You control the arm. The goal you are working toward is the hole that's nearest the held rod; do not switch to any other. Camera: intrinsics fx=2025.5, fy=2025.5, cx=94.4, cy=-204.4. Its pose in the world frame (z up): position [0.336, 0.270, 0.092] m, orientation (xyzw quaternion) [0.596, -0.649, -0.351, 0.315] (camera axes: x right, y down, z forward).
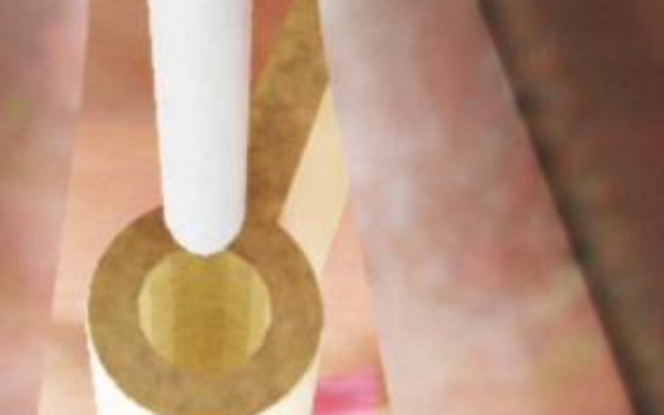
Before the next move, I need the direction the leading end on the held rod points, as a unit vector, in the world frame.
[-1.00, 0.04, -0.08]

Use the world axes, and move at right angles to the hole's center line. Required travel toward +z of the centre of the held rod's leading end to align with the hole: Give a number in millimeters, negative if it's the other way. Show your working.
Move to the right ≈ 0.0 mm, along [-0.05, -1.00, 0.03]
Move away from the viewer ≈ -0.1 mm, along [0.00, -0.03, -1.00]
z: 0.0 × 0.03 + -0.1 × -1.0 = 0.1 mm
Answer: 0.1

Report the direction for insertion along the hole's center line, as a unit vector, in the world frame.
[-1.00, 0.05, 0.00]

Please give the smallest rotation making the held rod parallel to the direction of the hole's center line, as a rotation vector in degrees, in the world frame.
[0, 4, -1]

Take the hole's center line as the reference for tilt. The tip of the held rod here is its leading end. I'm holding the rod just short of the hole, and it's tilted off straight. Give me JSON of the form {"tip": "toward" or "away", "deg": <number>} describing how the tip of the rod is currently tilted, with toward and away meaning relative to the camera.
{"tip": "away", "deg": 4}

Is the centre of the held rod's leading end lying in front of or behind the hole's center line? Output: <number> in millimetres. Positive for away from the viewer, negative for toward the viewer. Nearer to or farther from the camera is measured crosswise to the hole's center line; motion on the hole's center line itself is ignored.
0.1
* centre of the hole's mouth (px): [204, 308]
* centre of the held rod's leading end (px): [204, 232]
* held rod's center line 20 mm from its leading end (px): [202, 110]
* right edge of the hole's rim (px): [271, 309]
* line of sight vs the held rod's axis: 17 degrees
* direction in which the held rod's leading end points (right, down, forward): [0.05, 0.49, 0.87]
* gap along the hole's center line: 12.6 mm
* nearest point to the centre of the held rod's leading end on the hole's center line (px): [205, 233]
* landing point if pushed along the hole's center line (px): [204, 307]
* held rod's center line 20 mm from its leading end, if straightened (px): [205, 82]
